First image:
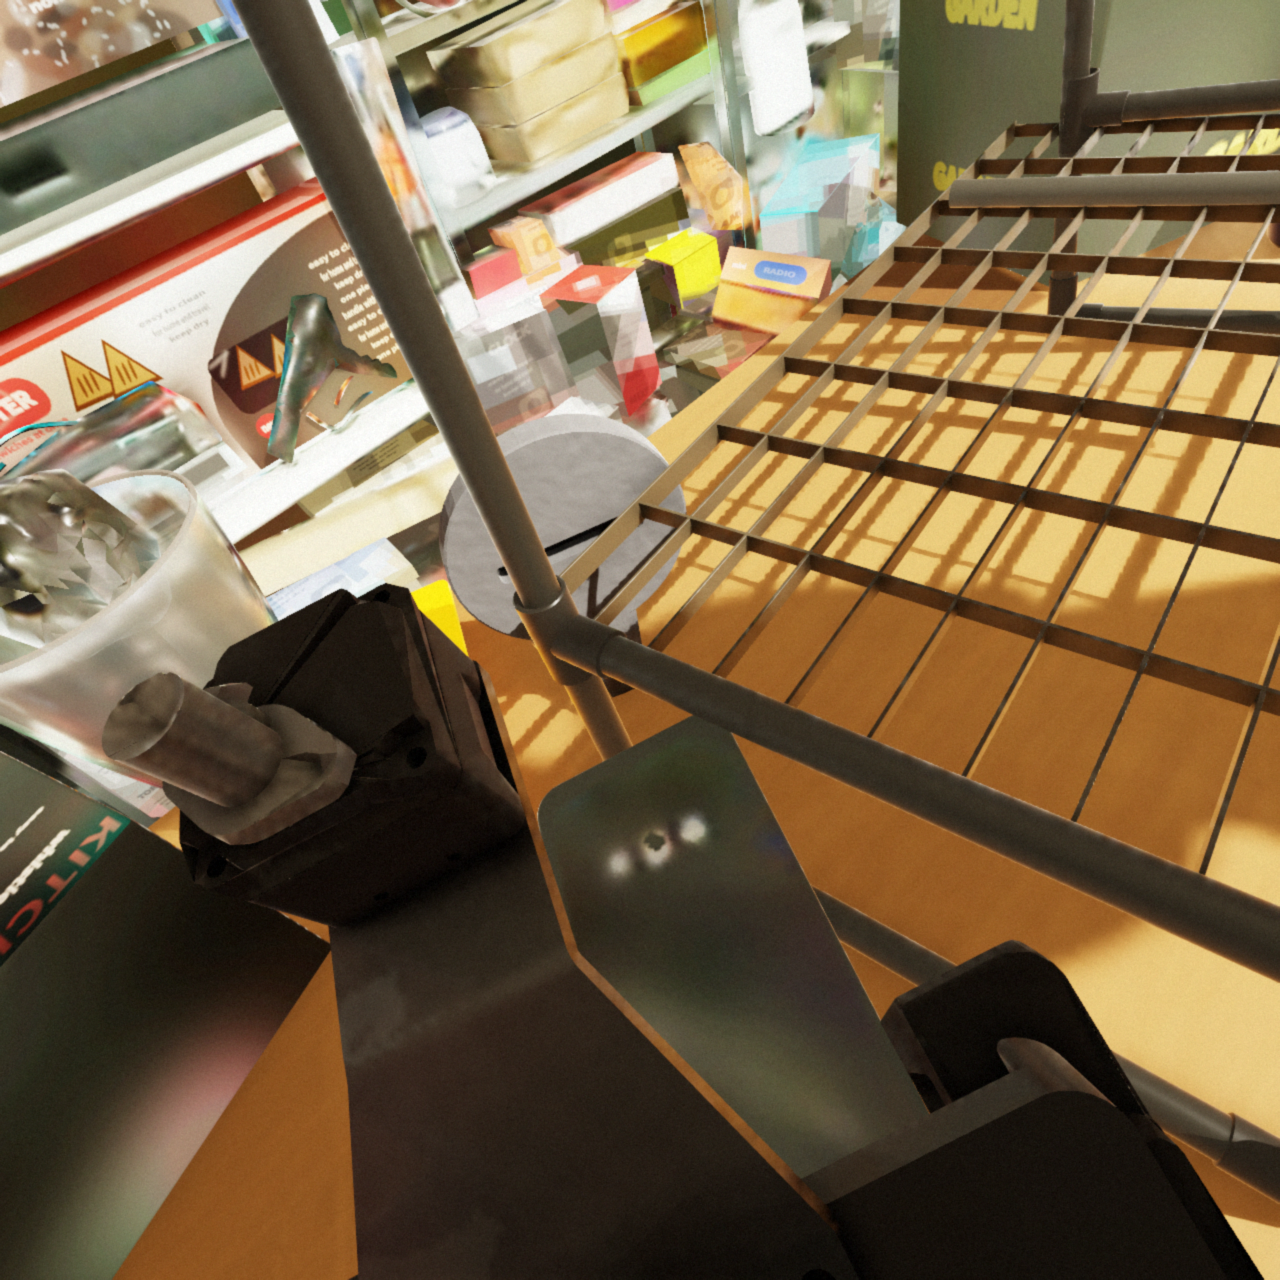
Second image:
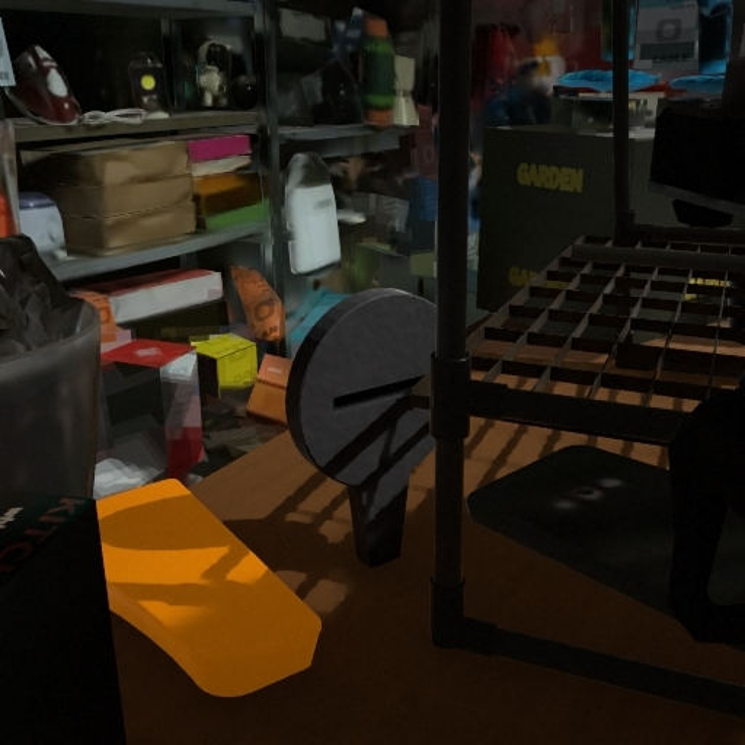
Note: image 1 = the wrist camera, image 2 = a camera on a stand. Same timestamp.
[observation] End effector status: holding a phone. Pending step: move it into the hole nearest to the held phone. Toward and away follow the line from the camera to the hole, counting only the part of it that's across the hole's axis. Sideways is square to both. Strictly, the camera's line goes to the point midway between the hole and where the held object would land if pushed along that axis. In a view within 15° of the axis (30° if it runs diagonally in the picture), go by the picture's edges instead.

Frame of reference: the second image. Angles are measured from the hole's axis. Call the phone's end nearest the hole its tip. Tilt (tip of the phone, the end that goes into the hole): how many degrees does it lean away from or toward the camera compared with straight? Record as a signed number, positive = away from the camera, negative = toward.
7°

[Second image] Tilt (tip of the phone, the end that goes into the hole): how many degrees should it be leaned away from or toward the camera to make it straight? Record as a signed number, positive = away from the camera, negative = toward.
-7°

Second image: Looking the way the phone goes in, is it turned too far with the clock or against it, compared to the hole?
Against it

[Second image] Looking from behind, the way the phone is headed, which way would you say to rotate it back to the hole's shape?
Clockwise.

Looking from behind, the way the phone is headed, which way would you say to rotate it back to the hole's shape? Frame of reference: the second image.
Clockwise.

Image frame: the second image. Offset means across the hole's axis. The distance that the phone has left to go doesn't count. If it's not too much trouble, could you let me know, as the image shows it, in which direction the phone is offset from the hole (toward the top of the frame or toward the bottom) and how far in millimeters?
Toward the bottom of the frame, 7.0 mm

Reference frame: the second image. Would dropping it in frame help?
No

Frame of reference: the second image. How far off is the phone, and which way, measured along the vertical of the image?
7.0 mm toward the bottom

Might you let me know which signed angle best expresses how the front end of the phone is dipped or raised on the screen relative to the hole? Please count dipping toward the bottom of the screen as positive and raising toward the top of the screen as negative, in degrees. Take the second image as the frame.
+5°

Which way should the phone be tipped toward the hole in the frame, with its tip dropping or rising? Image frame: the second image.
rising

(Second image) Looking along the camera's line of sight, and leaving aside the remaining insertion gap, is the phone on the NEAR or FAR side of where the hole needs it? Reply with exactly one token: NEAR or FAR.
NEAR
